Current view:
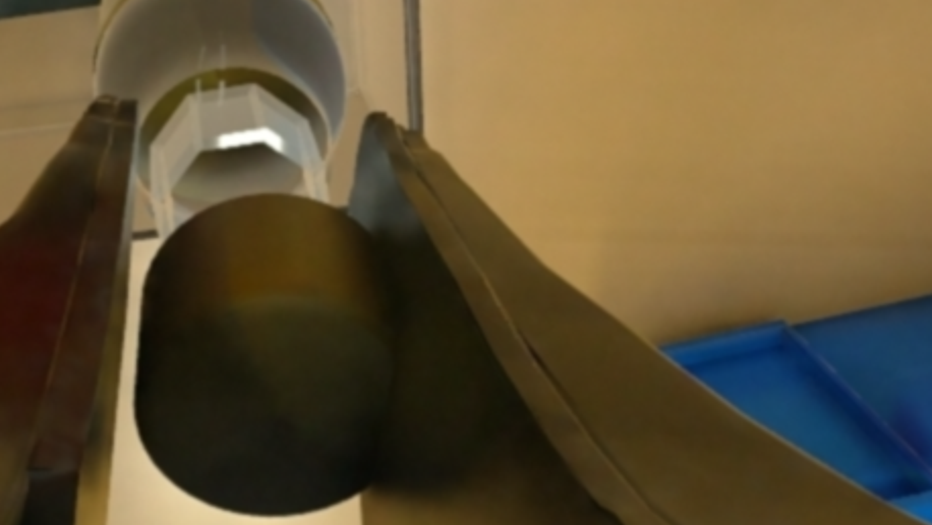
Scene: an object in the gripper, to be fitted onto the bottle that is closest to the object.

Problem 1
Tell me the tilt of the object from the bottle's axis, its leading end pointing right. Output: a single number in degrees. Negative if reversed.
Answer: 3
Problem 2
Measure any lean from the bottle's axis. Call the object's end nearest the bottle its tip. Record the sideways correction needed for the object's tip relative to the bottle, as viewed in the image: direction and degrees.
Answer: Left, 3°
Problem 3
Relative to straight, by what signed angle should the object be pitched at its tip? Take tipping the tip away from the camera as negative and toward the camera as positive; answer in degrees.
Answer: -4°
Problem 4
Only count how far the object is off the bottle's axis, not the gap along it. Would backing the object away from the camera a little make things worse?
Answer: Yes
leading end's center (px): (268, 303)
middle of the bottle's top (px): (243, 214)
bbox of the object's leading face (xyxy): [142, 191, 395, 403]
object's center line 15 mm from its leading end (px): (277, 389)
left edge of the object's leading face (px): (143, 323)
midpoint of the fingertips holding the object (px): (283, 102)
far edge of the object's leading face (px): (287, 402)
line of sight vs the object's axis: 33°
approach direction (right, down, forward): [-0.10, -0.47, 0.88]
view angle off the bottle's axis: 25°
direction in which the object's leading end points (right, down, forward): [-0.06, -0.53, 0.84]
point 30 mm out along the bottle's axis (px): (268, 352)
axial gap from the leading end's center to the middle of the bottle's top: 12.1 mm
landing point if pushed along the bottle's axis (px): (259, 253)
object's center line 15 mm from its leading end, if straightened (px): (283, 380)
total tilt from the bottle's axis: 5°
